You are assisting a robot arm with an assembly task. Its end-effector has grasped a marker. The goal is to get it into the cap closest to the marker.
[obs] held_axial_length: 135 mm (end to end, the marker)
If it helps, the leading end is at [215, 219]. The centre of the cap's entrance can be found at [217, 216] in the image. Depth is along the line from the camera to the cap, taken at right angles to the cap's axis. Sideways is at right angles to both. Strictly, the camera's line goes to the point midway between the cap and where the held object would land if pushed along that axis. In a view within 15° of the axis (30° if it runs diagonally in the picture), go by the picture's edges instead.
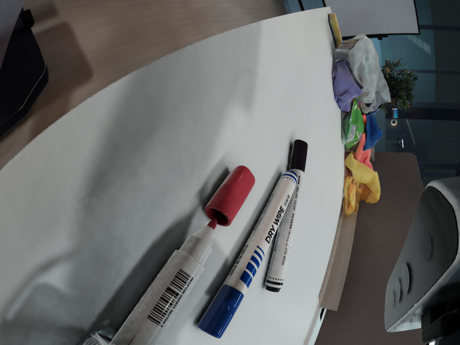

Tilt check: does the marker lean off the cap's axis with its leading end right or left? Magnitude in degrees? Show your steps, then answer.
Leading end at [215, 219]
50 mm back along its center line: [155, 310]
If it were straight, that would be at [154, 309]
The difference has a component of 1.7 px right
At about 2.55 px/mm, that's 1.7 / 2.55 = 0.7 mm
Its rear end leans asin(0.7 / 50) = 1° that way, so its leading end points left
So: left, 1°
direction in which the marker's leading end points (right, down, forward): [0.45, -0.64, 0.62]
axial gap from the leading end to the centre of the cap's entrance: 2.9 mm
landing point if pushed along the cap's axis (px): [218, 215]
